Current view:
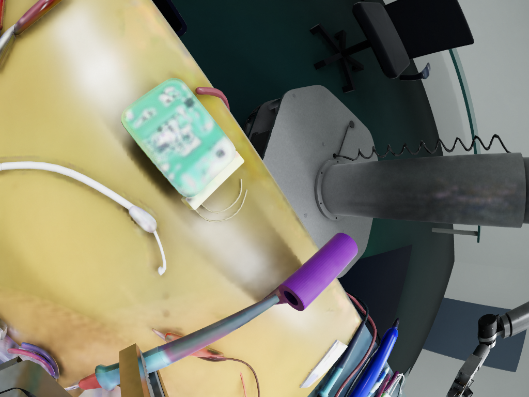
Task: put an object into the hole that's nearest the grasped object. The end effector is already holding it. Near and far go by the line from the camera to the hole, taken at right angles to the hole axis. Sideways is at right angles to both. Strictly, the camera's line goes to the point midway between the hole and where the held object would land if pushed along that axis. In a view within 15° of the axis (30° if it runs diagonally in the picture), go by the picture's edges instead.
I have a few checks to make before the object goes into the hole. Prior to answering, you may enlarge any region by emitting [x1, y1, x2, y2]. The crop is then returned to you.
[230, 240, 330, 340]
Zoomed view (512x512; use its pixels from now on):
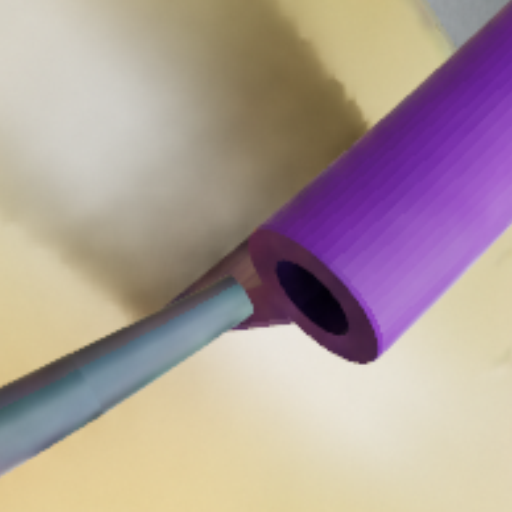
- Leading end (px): (240, 294)
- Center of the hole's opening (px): (311, 298)
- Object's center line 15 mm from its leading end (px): (125, 361)
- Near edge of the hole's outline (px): (326, 286)
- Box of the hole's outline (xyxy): [275, 259, 349, 335]
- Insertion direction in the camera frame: [0.74, -0.45, 0.50]
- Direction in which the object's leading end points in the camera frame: [0.85, -0.39, 0.36]
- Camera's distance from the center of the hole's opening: 13.6 cm
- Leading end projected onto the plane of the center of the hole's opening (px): (266, 271)
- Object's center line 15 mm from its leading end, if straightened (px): (139, 377)

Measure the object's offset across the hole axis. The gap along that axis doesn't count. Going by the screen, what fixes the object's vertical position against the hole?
Bring it lower

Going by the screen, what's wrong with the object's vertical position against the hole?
It's high

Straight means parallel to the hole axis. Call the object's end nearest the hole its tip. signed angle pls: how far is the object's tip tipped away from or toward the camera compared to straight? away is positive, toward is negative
-6°

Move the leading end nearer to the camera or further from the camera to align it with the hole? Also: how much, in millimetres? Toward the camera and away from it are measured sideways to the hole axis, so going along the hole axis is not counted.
4.8 mm nearer
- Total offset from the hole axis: 7.3 mm
